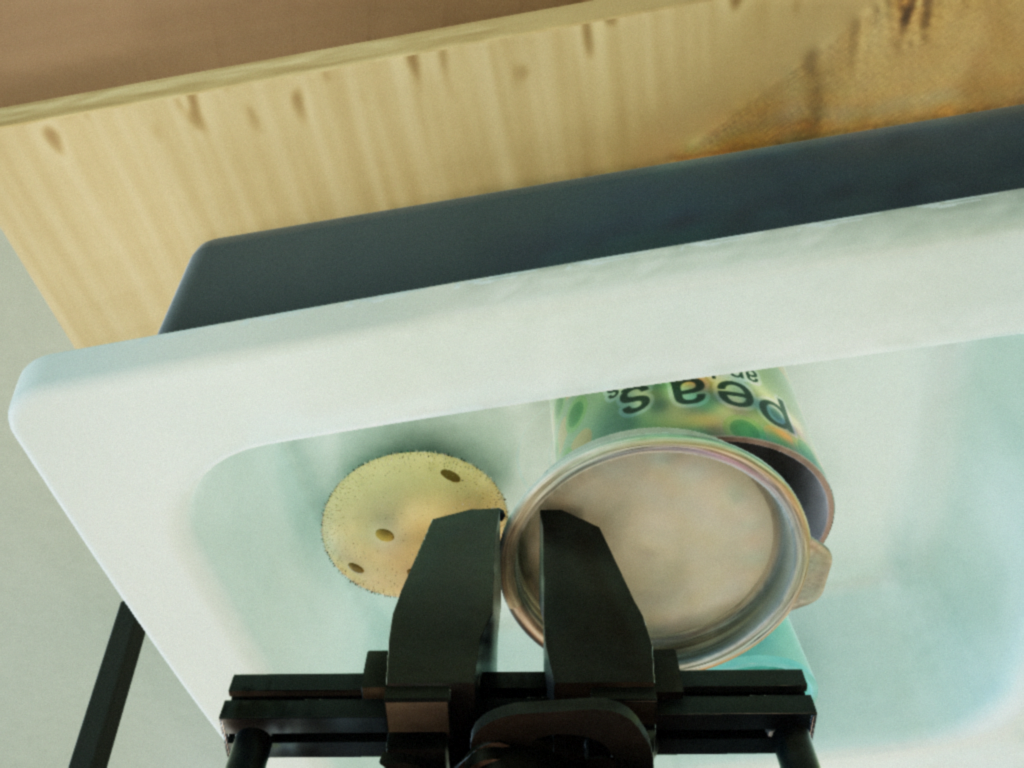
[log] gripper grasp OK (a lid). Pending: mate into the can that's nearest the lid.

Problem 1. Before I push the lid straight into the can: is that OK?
Not yet. Tilt the lid's tail end 12° away from the camera, pivoting on its leading end. Move the lid 11.1 mm right and 14.1 mm away from the camera. Then slide it straight in.
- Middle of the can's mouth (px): [698, 532]
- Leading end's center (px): [648, 540]
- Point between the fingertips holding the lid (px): [520, 557]
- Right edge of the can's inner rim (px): [828, 508]
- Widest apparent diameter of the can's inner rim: 260 px
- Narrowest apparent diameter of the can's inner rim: 162 px
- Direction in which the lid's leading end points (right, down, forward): [0.00, -0.50, 0.87]
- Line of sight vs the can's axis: 52°
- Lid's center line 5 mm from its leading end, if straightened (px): [652, 559]
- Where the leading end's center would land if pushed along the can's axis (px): [641, 502]
